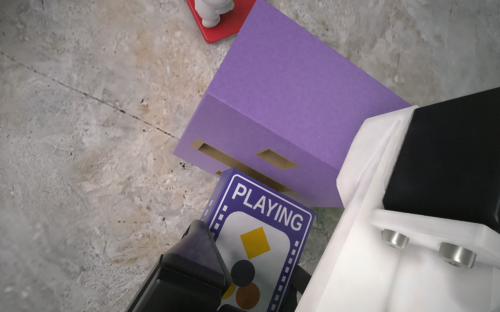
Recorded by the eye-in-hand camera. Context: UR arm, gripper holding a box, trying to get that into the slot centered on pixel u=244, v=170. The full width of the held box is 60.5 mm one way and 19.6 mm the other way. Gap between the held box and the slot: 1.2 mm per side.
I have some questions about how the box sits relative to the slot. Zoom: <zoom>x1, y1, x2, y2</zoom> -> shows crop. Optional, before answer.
<zoom>110, 12, 410, 312</zoom>
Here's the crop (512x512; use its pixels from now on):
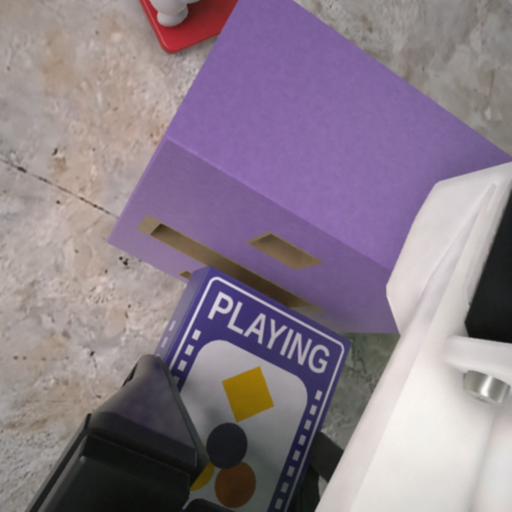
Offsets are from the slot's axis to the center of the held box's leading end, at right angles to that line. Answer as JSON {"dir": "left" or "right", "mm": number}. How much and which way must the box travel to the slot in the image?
{"dir": "left", "mm": 19.5}
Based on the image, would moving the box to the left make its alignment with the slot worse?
No
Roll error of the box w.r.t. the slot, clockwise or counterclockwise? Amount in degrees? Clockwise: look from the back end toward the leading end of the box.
Clockwise, 0.9°
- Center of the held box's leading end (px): (272, 305)
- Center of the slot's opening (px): (230, 269)
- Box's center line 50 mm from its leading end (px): (215, 441)
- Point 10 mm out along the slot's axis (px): (219, 293)
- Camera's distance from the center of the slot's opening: 18.0 cm
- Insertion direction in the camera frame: [0.40, -0.87, 0.29]
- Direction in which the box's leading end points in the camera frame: [0.40, -0.87, 0.30]
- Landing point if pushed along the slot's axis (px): (279, 290)
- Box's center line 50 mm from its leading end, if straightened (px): (216, 441)
